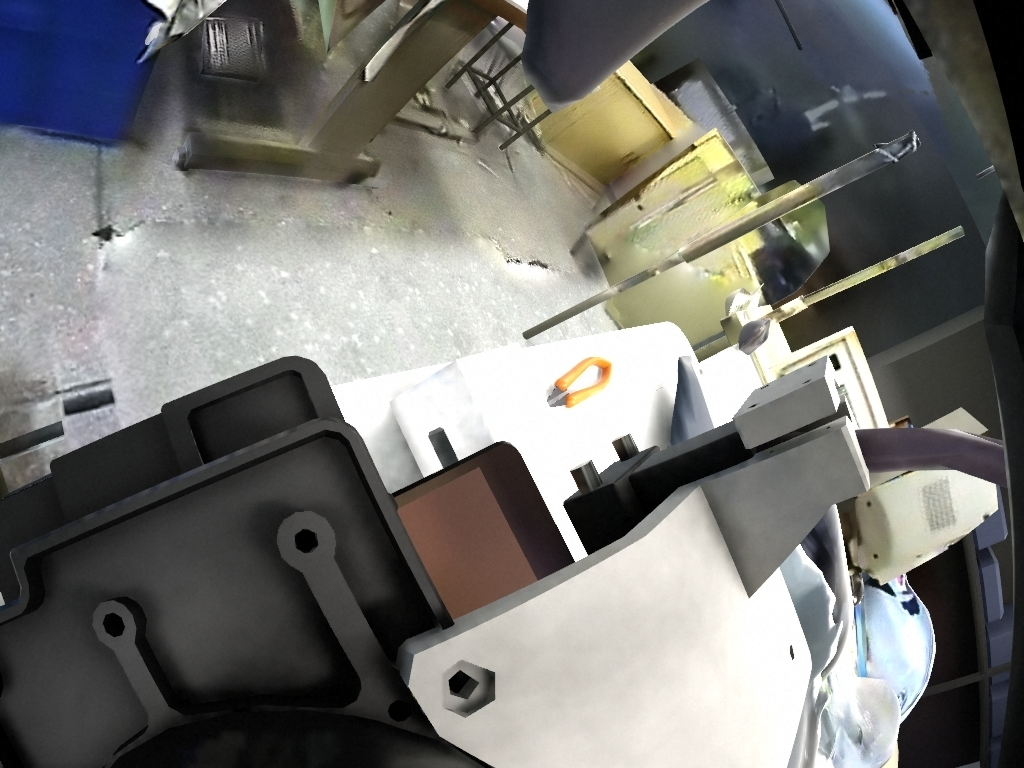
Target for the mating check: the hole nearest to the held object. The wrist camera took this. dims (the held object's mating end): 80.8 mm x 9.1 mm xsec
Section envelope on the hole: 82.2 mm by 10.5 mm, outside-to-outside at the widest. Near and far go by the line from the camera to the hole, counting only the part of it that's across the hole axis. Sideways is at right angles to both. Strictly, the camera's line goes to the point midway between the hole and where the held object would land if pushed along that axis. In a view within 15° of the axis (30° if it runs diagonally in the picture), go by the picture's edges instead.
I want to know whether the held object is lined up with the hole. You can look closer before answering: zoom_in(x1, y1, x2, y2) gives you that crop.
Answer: zoom_in(260, 270, 750, 760)
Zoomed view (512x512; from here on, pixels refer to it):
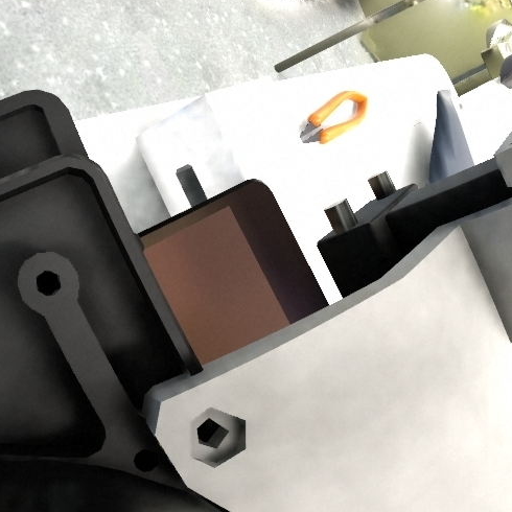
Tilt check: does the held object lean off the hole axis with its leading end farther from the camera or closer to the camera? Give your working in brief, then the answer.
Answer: Leading end at (306, 272)
50 mm back along its center line: (210, 342)
If it were straight, that would be at (226, 343)
The difference has a component of 13.6 px farther from the camera
At about 2.02 px/mm, that's 13.6 / 2.02 = 6.7 mm
Its rear end leans asin(6.7 / 50) = 8° that way, so its leading end points closer to the camera
Answer: Closer
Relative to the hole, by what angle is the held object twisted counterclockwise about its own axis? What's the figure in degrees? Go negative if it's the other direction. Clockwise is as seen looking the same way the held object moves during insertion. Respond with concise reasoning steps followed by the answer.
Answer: Across its leading end, its midline runs from (261, 183) to (349, 355)
Matched to the hole, that would run from (264, 182) to (346, 355)
So it's rolled about 2° counterclockwise
Answer: 2
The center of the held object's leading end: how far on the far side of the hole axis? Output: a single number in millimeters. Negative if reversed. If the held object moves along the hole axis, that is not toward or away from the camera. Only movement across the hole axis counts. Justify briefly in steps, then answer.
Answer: Leading end at (306, 272), hole at (225, 257)
Gap along the axis ≈ 1.4 mm
Pushed straight in, it lands at (308, 271)
Its miss has a component of 56.5 px closer to the camera
Scale that way ≈ 1.89 px/mm
Offset = 56.5 / 1.89 = 29.9 mm
Answer: -29.9
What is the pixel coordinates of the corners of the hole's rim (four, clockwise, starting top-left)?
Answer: (174, 170), (190, 162), (278, 341), (260, 344)
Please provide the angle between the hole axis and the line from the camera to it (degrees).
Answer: 46
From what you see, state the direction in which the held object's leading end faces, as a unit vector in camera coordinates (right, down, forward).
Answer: [0.64, -0.25, 0.72]
